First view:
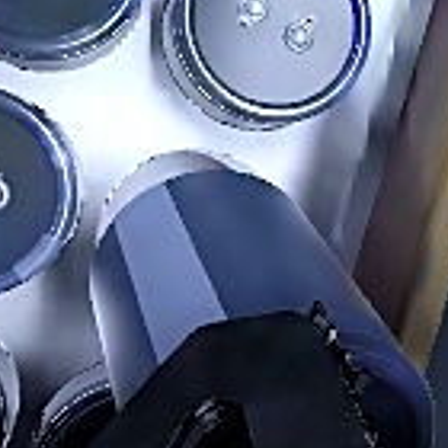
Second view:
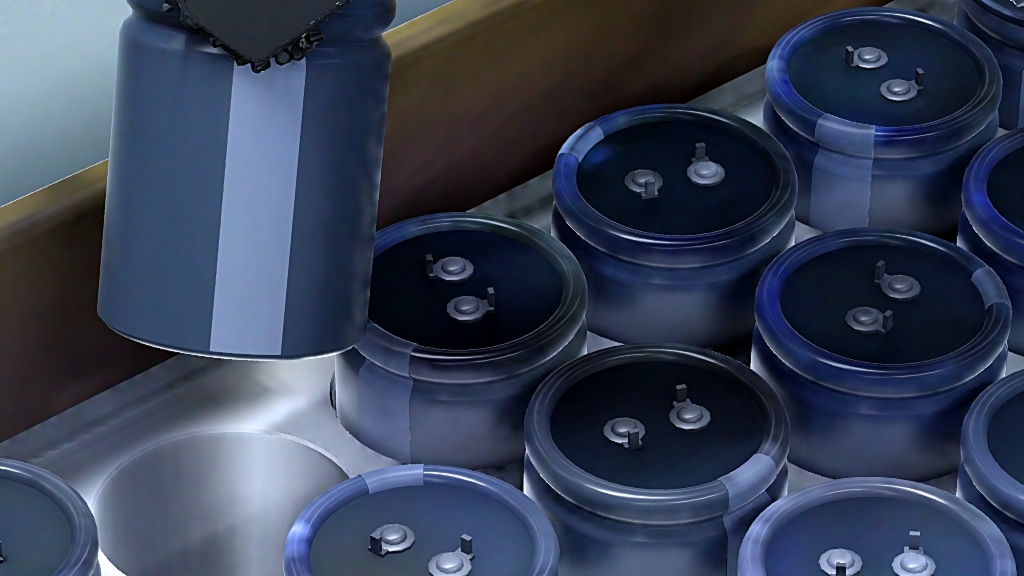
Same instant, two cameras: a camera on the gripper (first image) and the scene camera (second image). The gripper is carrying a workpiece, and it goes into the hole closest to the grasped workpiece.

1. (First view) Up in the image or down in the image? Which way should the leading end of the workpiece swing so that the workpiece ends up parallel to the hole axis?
down
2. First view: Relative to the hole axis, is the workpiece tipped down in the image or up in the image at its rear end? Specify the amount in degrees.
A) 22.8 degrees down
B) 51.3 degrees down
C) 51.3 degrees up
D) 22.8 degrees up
A
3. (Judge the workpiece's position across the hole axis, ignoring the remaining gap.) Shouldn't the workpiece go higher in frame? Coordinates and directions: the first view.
Yes
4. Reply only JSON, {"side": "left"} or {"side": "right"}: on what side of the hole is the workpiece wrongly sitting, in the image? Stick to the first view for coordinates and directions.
{"side": "left"}
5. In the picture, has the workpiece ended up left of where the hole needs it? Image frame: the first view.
Yes
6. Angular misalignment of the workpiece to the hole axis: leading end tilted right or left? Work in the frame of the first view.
left
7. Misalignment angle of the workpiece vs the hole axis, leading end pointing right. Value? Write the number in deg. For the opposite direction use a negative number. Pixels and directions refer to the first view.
-6.7
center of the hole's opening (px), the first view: (195, 243)
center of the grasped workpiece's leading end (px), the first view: (205, 268)
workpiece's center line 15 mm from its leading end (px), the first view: (227, 316)
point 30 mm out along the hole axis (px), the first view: (214, 261)
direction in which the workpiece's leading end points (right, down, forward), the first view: [-0.39, -0.46, 0.80]
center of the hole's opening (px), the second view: (226, 511)
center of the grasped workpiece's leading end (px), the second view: (231, 328)
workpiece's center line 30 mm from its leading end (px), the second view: (249, 121)
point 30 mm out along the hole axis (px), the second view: (218, 347)
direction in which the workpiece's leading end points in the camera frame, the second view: [-0.10, 0.97, 0.22]
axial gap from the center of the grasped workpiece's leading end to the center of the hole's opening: 34 mm
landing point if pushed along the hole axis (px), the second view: (240, 513)
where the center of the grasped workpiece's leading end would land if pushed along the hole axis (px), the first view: (186, 246)
